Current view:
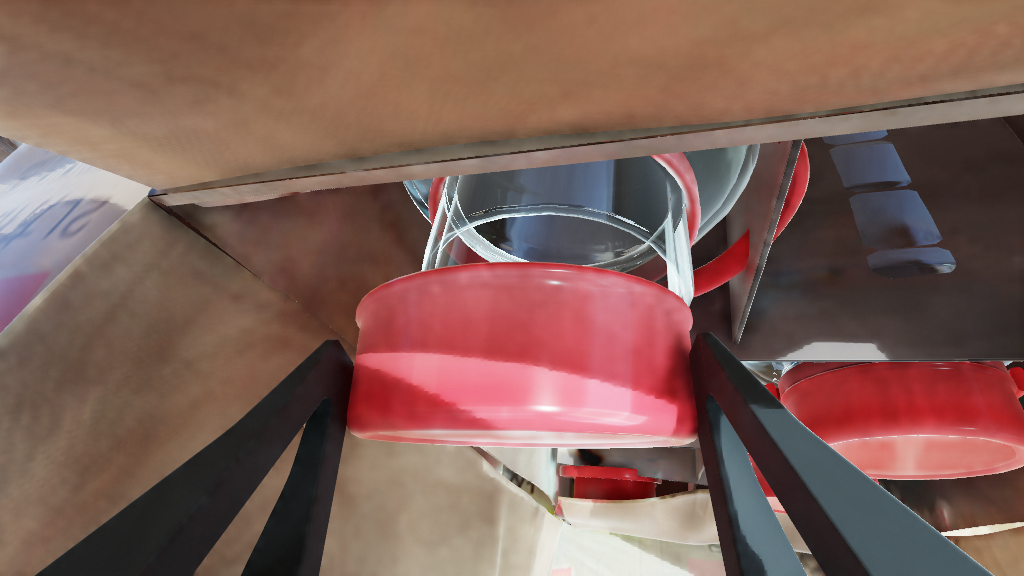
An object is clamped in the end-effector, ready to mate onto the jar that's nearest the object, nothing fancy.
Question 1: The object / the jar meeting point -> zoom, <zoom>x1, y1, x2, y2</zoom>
<zoom>290, 36, 830, 576</zoom>
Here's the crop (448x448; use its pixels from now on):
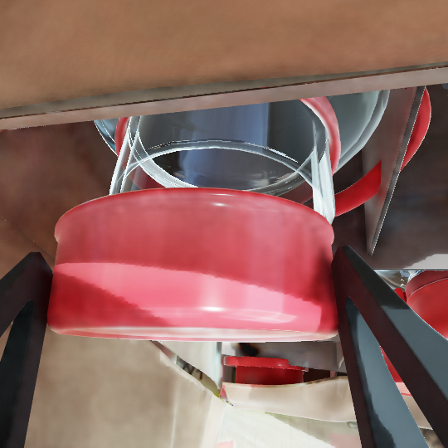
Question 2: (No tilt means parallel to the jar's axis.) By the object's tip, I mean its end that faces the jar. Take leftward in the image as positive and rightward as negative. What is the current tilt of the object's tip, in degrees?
6.4°
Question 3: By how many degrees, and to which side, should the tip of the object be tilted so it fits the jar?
6.4° to the right
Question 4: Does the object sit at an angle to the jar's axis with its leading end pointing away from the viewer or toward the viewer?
Toward
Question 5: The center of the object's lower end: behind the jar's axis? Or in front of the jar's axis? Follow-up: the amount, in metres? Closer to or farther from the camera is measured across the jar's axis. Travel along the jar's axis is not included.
In front, 0.0037 m
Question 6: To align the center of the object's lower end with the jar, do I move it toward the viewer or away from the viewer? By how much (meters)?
Away, 0.0037 m
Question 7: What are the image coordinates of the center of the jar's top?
(217, 219)
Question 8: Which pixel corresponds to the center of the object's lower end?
(192, 243)
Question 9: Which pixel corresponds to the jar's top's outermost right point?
(328, 232)
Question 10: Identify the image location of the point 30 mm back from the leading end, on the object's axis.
(191, 317)
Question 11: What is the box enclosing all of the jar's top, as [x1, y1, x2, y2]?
[110, 143, 334, 265]
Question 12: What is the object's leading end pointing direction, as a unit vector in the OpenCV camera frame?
[0.02, -0.93, 0.38]
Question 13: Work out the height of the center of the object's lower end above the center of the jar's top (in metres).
0.0153 m
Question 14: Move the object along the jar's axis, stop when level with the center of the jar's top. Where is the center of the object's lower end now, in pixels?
(196, 212)
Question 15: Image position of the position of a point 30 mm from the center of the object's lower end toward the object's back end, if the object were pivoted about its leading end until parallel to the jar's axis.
(183, 314)
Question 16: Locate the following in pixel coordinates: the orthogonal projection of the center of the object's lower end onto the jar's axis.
(214, 250)
